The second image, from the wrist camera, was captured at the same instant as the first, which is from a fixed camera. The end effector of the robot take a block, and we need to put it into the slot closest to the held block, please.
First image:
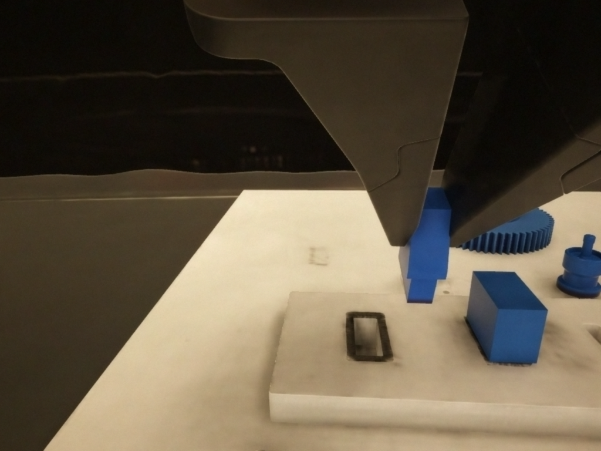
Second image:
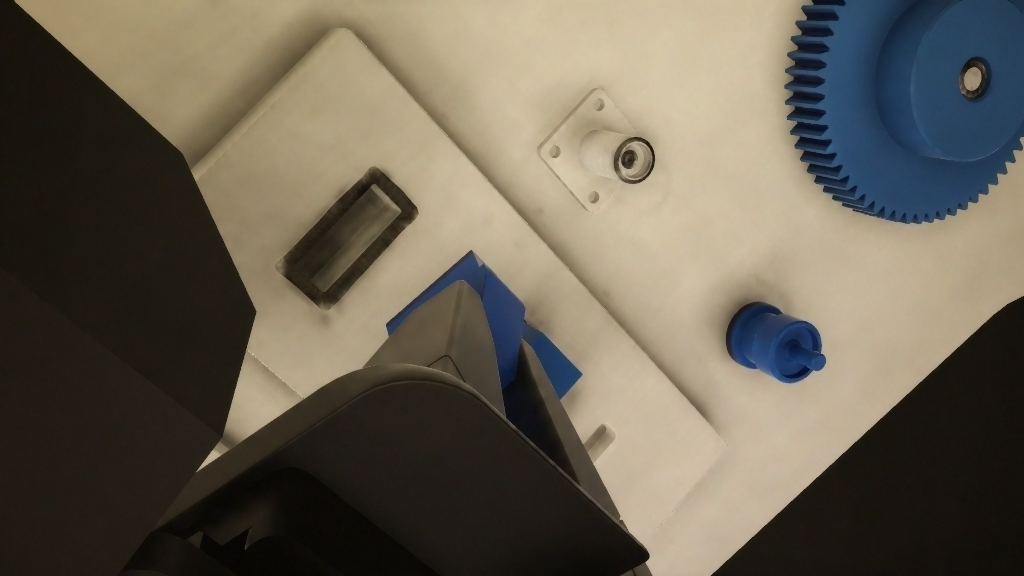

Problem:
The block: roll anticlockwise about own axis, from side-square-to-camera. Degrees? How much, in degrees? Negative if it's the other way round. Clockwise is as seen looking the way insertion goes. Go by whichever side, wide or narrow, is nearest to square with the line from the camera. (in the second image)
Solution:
24

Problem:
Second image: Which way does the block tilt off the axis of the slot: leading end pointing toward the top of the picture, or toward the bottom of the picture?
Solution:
up

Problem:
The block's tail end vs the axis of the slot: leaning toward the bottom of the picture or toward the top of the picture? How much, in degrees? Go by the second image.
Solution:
11 degrees down

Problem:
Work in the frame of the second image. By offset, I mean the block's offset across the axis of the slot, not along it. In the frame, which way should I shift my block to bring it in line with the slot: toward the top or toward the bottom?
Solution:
top

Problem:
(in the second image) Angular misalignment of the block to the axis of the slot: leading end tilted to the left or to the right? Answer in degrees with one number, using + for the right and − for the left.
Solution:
11

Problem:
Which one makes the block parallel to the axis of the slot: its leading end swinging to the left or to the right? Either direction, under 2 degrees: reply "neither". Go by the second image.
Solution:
left
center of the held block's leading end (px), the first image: (414, 278)
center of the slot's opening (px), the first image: (367, 334)
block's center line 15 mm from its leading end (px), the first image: (422, 235)
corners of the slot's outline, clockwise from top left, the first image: (353, 315), (377, 316), (383, 356), (355, 355)
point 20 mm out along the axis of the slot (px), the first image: (370, 272)
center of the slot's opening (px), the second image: (349, 238)
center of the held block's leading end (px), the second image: (441, 299)
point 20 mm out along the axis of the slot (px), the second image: (385, 262)
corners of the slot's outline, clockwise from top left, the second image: (374, 181), (404, 212), (325, 294), (293, 265)
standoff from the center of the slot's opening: 17.2 mm
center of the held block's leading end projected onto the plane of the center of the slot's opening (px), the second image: (406, 276)
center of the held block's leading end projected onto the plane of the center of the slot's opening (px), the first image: (409, 331)

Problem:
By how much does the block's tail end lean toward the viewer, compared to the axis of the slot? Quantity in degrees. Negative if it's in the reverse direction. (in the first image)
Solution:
16

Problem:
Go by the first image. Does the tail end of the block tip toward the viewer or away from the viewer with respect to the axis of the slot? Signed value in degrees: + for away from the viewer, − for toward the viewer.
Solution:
-16
